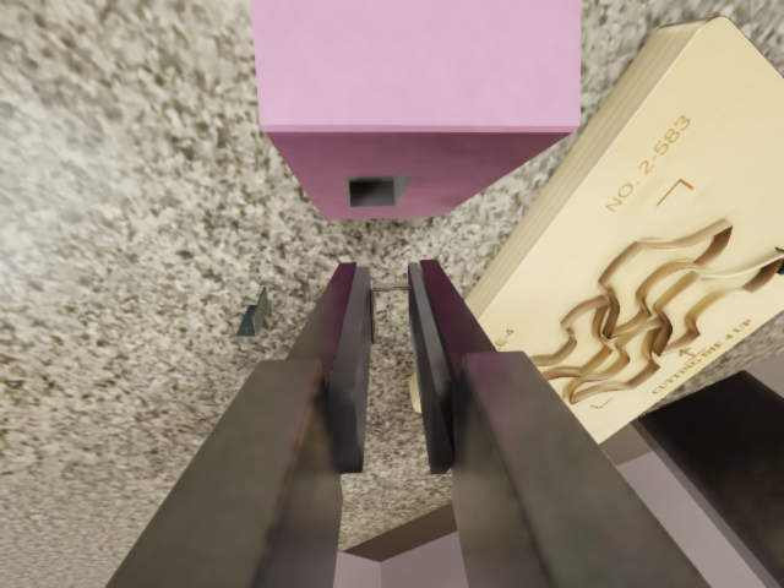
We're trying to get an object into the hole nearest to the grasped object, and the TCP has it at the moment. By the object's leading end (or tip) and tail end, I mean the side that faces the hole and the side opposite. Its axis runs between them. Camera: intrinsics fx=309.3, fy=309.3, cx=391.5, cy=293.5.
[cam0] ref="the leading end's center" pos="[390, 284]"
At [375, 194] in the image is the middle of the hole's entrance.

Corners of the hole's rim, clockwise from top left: [347, 178], [410, 177], [394, 205], [350, 206]
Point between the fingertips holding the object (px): [389, 291]
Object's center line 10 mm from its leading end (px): [391, 324]
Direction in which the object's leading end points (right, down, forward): [-0.04, -1.00, -0.08]
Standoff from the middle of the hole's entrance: 2.27 cm
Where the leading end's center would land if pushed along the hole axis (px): [385, 191]
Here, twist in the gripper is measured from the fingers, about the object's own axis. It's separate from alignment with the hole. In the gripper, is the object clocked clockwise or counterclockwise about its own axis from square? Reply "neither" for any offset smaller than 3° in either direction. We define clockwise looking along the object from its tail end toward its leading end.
neither
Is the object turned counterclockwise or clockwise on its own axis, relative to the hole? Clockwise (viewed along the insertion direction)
Counterclockwise
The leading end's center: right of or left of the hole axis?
Right
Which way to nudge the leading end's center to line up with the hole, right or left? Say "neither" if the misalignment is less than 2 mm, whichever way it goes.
Left
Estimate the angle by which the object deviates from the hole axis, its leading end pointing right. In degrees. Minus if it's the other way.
0
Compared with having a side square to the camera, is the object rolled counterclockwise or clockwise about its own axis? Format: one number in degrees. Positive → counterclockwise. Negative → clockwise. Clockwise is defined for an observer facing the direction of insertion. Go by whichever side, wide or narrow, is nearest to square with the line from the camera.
-1
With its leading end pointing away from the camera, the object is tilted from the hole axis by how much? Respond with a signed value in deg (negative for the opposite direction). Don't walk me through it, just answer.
0
